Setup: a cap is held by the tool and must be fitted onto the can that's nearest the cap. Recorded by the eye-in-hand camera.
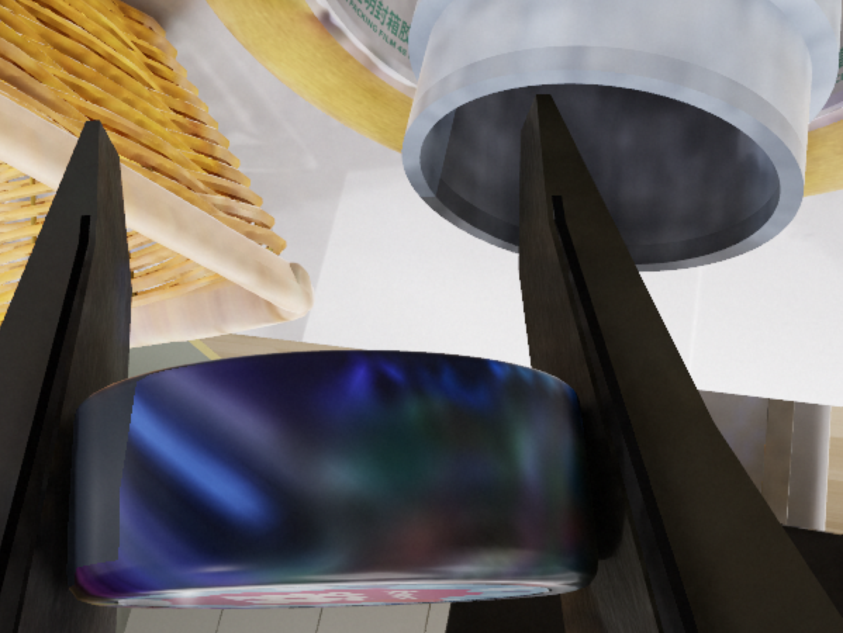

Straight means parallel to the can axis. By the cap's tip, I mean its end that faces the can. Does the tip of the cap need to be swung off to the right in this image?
Yes.
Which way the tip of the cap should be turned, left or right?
It should be turned to the right.
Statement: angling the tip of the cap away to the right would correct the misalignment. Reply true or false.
true
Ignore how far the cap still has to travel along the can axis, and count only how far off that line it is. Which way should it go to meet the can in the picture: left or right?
Right
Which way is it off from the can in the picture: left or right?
Left
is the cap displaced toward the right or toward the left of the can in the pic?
toward the left
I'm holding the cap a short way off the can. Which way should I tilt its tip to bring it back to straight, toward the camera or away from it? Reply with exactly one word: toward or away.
away
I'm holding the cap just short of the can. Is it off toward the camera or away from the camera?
It's off away from the camera.
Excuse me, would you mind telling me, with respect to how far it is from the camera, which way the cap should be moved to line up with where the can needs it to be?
Nearer the camera
